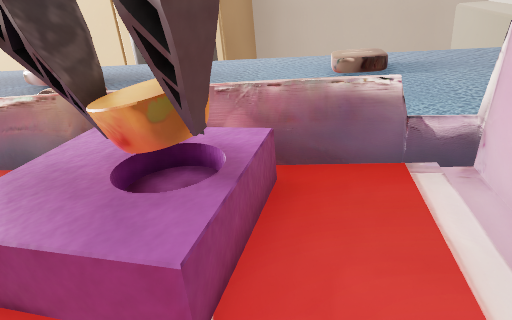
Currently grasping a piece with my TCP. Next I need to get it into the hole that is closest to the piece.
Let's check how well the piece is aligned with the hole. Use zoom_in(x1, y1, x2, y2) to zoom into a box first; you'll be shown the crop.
zoom_in(60, 60, 280, 280)
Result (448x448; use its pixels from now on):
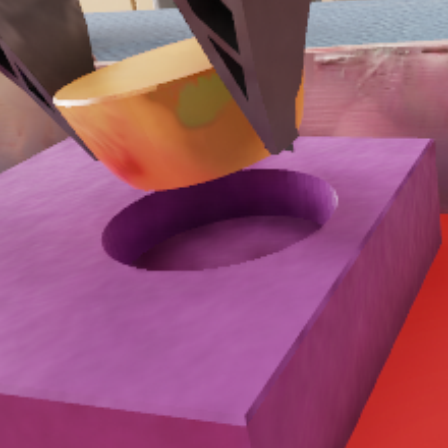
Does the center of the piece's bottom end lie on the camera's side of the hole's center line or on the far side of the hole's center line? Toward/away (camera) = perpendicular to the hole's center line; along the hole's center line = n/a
Far side
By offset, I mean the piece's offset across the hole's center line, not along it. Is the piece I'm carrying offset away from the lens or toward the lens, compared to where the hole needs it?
It's offset away from the lens.
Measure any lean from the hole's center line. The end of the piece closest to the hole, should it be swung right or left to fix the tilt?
It should be swung left.
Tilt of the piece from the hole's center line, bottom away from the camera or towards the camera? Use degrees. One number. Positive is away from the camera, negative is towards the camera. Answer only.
-4
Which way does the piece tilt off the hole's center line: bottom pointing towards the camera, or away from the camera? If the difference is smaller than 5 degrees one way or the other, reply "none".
none
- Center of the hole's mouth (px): (222, 213)
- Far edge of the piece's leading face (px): (210, 130)
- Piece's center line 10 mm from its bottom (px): (193, 96)
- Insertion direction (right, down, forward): [0.09, 0.91, 0.42]
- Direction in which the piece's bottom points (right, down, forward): [0.24, 0.89, 0.39]
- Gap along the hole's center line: 9.3 mm
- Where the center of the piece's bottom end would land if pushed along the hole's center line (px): (224, 202)
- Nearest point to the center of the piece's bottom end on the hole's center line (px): (211, 161)
